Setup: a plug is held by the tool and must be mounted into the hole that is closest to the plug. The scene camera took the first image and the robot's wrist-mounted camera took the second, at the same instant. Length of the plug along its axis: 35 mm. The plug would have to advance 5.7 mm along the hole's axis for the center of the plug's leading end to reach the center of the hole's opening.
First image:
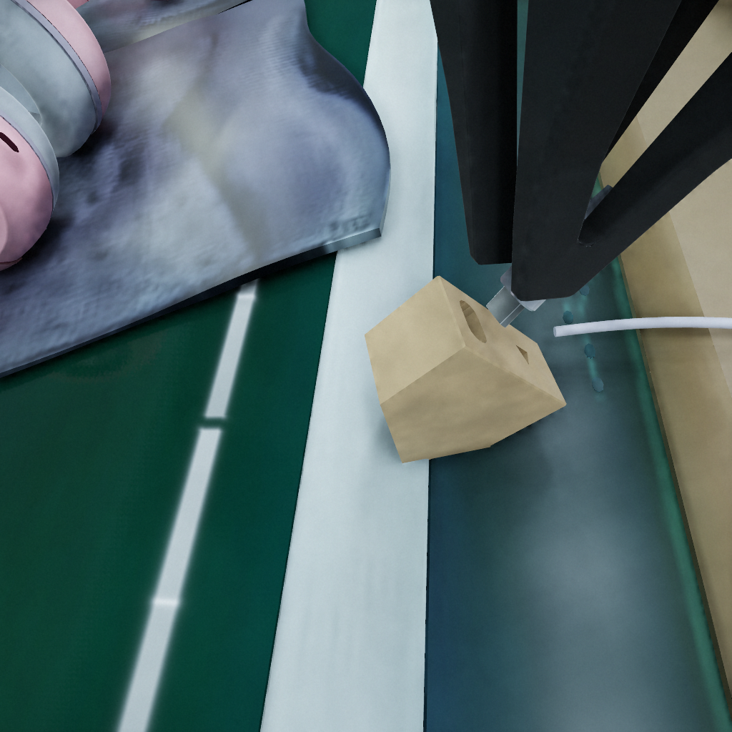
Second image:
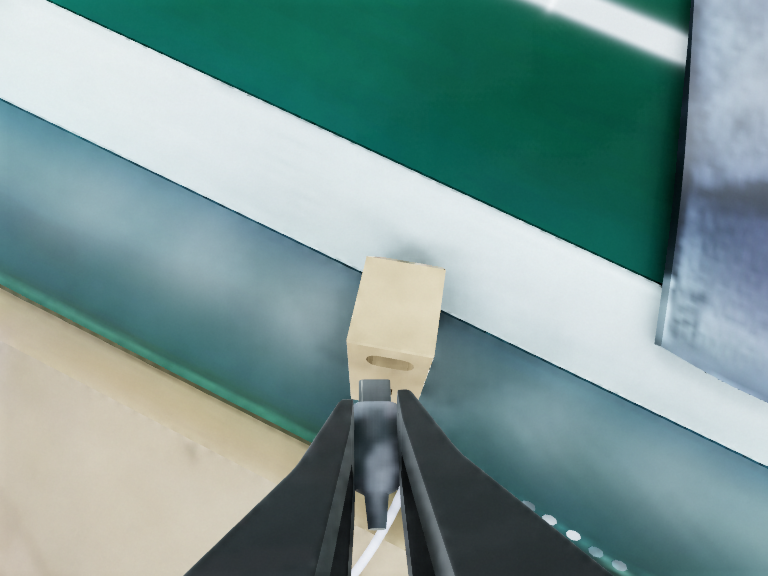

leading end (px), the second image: (374, 381)

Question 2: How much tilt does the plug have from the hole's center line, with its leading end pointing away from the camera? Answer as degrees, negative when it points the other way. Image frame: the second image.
4.5
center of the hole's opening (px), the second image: (389, 363)

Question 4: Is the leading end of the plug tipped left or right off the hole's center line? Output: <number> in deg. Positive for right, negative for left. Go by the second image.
-11.5

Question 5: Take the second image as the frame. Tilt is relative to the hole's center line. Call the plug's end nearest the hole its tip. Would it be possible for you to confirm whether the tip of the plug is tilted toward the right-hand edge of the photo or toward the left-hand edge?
It is tilted toward the left-hand edge.
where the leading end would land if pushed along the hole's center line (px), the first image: (475, 330)
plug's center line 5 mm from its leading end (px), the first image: (511, 300)
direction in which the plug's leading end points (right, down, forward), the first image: [-0.58, 0.69, 0.43]
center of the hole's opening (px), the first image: (473, 321)
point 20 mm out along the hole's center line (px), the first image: (545, 270)
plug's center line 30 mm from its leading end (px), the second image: (376, 506)
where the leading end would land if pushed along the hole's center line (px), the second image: (378, 360)
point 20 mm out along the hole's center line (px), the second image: (376, 439)
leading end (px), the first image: (495, 316)
